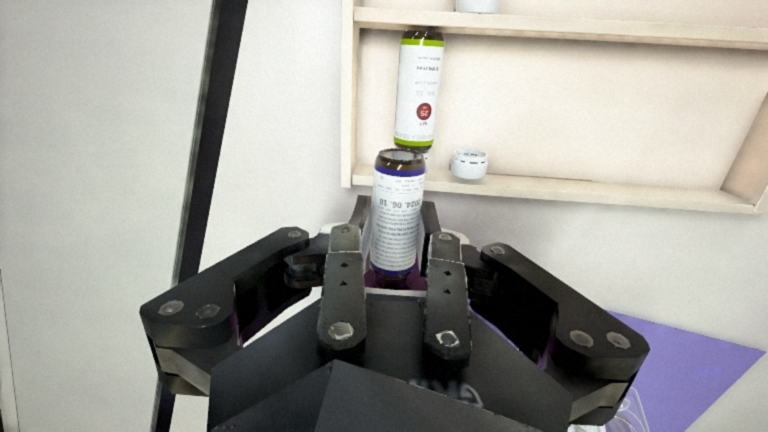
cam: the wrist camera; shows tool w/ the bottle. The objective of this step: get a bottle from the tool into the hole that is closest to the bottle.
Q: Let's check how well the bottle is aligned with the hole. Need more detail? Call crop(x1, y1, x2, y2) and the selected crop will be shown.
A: crop(250, 110, 500, 360)
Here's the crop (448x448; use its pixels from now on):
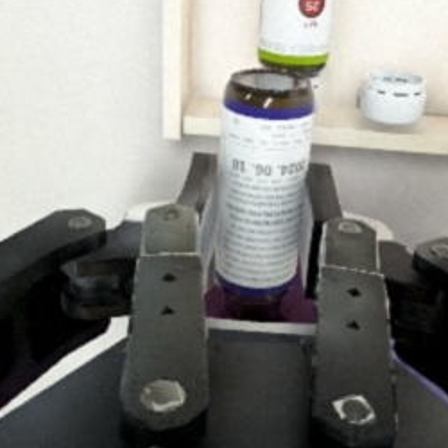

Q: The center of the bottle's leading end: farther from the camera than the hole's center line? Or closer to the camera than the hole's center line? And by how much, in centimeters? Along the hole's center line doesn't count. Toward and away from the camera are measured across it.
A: 0.89 cm farther

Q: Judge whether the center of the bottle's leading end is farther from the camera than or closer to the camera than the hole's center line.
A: Farther

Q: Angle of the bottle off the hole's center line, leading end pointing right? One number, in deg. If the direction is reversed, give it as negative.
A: -0.9

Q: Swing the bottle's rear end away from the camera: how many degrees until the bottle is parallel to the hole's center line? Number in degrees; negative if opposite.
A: +0.3
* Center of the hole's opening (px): (250, 330)
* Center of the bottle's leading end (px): (252, 302)
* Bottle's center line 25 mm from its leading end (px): (258, 231)
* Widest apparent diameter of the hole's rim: 85 px
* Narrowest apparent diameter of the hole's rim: 53 px
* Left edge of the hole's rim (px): (208, 327)
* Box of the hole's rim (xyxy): [208, 305, 293, 359]
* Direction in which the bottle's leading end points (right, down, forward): [-0.06, 0.90, 0.44]
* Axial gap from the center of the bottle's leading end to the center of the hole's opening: 0.37 cm
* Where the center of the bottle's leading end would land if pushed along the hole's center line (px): (251, 312)
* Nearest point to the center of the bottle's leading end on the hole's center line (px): (251, 320)
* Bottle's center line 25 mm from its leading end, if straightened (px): (256, 231)
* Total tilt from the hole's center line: 0.9°
